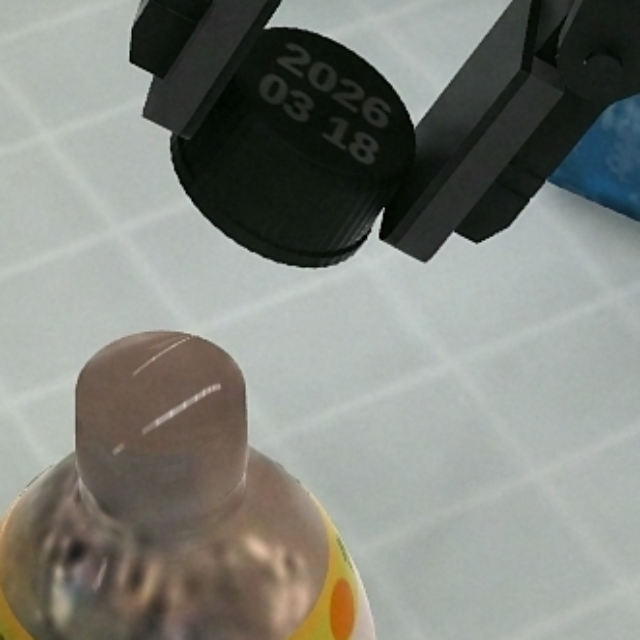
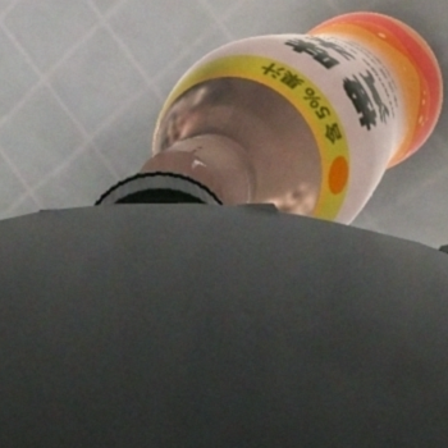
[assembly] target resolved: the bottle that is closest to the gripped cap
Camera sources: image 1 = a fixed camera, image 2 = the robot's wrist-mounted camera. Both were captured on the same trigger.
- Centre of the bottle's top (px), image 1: (160, 391)
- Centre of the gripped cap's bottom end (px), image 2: (159, 246)
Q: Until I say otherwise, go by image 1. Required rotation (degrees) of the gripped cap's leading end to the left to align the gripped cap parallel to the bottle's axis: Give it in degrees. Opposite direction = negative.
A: -27
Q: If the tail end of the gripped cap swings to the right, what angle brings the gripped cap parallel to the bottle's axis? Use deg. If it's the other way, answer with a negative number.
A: -27
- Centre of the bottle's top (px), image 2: (179, 199)
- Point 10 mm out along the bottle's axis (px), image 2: (161, 210)
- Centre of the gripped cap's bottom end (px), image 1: (269, 182)
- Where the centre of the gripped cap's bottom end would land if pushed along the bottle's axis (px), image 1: (268, 390)
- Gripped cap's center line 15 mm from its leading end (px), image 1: (321, 110)
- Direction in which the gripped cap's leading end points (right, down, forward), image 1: [-0.51, 0.61, 0.61]
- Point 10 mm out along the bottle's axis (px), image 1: (159, 343)
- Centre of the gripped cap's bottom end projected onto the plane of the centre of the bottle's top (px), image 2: (237, 192)
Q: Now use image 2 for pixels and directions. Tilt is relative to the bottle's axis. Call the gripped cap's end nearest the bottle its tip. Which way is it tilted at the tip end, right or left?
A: left
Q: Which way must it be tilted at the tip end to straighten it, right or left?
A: right
